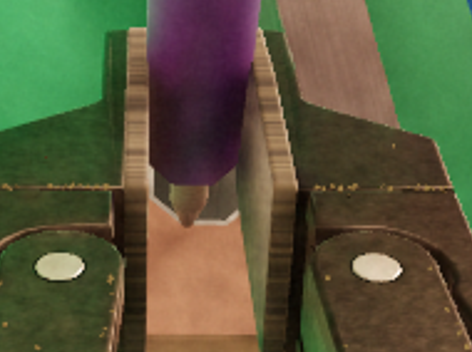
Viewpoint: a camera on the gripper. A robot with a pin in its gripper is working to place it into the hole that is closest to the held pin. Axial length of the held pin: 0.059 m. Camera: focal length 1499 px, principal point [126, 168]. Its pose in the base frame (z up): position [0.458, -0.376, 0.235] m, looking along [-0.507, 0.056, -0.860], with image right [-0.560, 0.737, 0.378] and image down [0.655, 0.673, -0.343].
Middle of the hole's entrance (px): [203, 180]
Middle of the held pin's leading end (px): [187, 222]
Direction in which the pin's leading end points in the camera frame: [0.00, 0.54, 0.84]
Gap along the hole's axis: 0 mm
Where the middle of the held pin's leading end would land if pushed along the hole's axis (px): [186, 224]

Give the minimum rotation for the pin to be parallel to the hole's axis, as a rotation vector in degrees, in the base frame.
[3, -4, -2]

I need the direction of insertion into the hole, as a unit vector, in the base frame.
[0.00, 0.45, -0.89]

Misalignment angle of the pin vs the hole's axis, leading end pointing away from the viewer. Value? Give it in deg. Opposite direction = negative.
5.0

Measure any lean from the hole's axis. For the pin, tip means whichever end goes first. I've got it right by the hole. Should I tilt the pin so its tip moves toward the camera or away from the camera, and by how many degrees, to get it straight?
Tip toward the camera, 5.0°

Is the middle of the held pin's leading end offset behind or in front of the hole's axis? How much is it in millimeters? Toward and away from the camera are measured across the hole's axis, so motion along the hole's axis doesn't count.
7 mm in front

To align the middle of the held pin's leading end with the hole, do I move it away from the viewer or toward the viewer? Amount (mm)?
7 mm away
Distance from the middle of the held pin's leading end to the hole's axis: 7 mm
